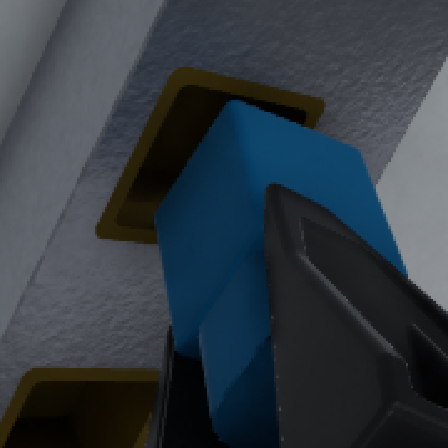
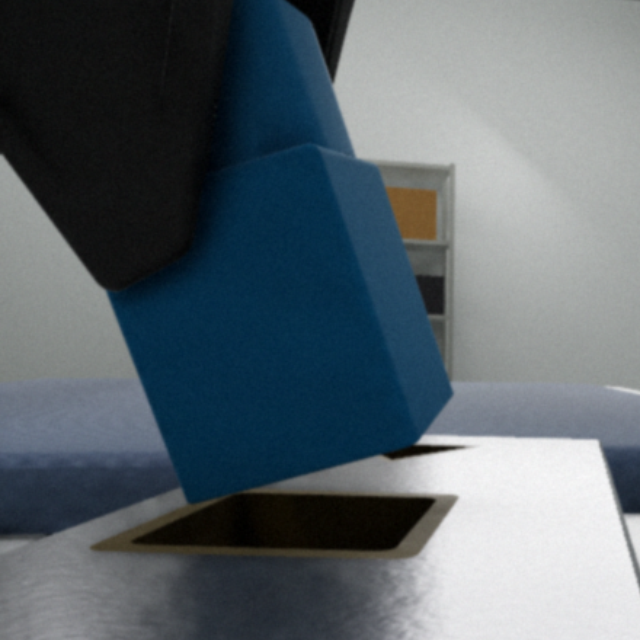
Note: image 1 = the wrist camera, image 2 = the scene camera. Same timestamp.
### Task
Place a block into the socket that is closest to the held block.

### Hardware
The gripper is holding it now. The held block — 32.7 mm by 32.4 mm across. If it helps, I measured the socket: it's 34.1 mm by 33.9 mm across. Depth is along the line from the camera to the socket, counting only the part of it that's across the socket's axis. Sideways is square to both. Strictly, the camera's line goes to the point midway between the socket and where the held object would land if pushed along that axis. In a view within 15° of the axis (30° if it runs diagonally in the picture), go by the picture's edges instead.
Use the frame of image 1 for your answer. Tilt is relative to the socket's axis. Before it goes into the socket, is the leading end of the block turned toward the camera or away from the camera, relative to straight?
away
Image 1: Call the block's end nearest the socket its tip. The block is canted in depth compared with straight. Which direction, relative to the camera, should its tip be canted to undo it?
Toward the camera
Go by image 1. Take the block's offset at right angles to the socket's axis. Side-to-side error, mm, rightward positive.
5 mm
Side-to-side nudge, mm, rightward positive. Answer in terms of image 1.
-5 mm
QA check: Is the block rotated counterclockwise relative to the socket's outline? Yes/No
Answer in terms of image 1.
No
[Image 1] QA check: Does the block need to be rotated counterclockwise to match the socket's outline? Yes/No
Yes
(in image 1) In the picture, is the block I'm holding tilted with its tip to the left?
No
